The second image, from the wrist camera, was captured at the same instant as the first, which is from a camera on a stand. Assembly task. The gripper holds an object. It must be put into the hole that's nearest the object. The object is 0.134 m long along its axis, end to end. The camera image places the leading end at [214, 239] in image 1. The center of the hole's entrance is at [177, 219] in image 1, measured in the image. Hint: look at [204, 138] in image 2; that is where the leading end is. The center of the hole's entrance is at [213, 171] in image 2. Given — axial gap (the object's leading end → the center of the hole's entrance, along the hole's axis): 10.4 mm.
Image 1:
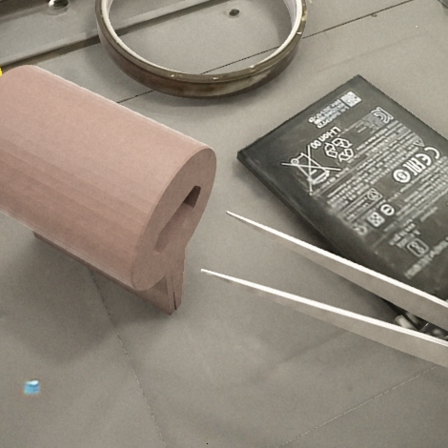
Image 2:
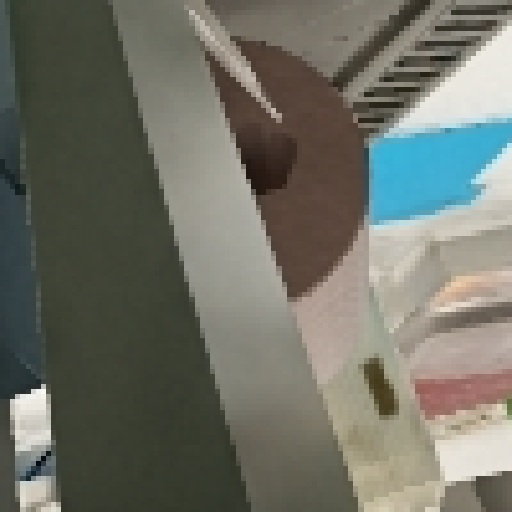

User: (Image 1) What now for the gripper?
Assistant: Swing the object's rear end 5 degrees toward the bottom of the picture and 11 degrees nearer to the camera, pivoting on its leading end. Then push it straight in.
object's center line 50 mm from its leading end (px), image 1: [415, 323]
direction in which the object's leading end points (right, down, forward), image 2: [0.38, 0.50, 0.78]
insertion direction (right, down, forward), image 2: [0.20, 0.47, 0.86]
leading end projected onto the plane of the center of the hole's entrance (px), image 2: [212, 168]
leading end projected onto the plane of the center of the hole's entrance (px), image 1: [177, 221]
